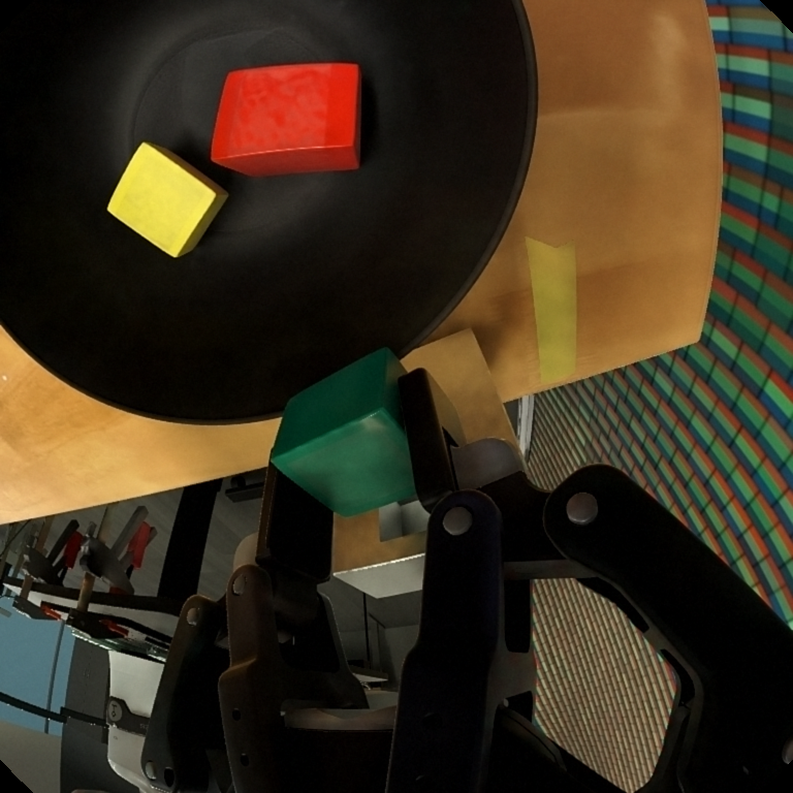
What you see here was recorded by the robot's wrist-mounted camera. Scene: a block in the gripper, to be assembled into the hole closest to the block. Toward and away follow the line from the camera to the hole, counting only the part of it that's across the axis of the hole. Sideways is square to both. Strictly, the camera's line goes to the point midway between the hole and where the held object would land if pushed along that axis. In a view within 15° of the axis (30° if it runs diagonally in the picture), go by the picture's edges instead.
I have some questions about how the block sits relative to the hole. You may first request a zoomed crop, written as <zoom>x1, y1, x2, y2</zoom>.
<zoom>270, 370, 510, 610</zoom>
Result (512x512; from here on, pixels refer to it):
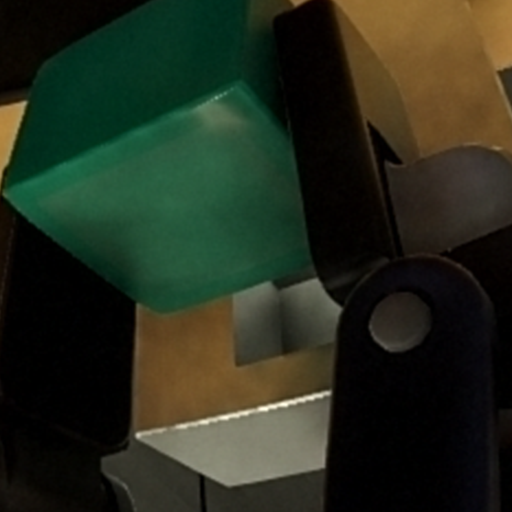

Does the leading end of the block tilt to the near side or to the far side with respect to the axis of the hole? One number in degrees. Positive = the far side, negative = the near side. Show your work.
If it were straight, the block would be seen about 41° from end-on
It's seen about 47° from end-on
Its rear end leans 47 - 41 = 6° to the far side, so its leading end points to the near side
Final answer: -6

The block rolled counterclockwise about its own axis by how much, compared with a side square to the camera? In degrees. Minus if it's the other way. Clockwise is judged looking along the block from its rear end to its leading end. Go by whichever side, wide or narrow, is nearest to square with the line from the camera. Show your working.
Across its leading end, its midline runs from (167, 258) to (383, 173)
Square to the camera, that would run from (178, 303) to (359, 133)
So it's rolled about 30° clockwise
Final answer: -30

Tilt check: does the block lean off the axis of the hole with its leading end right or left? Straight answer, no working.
Right

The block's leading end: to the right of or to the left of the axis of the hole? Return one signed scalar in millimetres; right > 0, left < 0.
-3.4

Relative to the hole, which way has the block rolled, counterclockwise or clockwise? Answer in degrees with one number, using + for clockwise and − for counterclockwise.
0

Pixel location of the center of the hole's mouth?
(337, 267)

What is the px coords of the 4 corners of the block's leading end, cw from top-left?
(170, 200), (371, 114), (395, 241), (164, 323)

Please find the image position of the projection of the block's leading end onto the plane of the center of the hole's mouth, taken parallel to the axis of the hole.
(314, 273)
